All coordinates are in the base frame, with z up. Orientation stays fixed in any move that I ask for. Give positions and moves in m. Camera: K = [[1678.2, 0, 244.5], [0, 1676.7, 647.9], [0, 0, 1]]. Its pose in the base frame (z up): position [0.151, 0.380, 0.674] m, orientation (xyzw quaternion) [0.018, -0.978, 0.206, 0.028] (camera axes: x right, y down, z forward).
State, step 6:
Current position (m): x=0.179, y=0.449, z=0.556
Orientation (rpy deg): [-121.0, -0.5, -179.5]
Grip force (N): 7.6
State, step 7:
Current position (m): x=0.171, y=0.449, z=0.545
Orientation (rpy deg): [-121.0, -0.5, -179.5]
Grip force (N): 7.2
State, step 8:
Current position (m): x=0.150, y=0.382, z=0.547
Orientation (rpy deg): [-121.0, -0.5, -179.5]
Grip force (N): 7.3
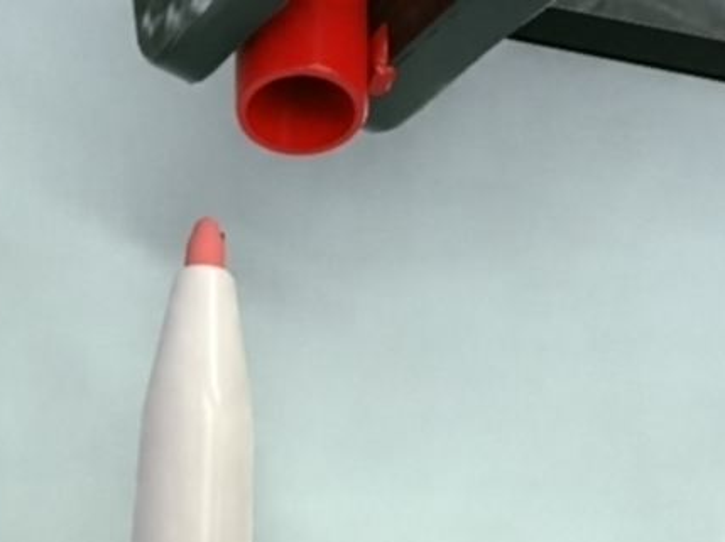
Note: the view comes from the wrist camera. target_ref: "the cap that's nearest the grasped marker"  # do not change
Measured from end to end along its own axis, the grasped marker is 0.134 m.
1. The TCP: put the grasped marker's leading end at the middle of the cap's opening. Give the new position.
x=0.143, y=0.367, z=0.541
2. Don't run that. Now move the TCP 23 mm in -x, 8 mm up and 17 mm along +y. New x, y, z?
x=0.127, y=0.399, z=0.555
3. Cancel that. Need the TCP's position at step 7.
x=0.171, y=0.449, z=0.545
